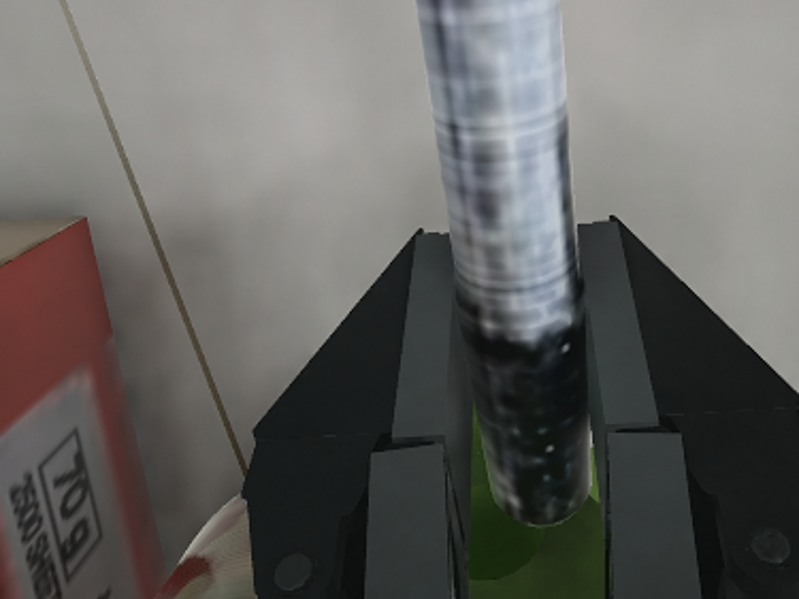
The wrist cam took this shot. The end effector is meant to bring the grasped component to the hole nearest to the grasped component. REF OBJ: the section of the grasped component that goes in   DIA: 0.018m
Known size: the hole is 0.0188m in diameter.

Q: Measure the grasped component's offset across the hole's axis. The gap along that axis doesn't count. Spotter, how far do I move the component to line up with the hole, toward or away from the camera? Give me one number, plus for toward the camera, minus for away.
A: +2.5 mm
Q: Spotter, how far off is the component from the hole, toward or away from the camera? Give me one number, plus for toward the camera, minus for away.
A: -2.5 mm
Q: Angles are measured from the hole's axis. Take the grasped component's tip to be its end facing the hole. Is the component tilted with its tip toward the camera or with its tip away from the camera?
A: It's tilted 2° with its tip toward the camera.
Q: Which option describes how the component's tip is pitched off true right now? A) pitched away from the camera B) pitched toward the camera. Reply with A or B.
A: B
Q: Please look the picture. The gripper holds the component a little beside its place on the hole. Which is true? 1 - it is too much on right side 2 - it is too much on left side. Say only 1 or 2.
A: 1
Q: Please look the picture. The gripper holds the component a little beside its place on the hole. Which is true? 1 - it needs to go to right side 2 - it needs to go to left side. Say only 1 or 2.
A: 2
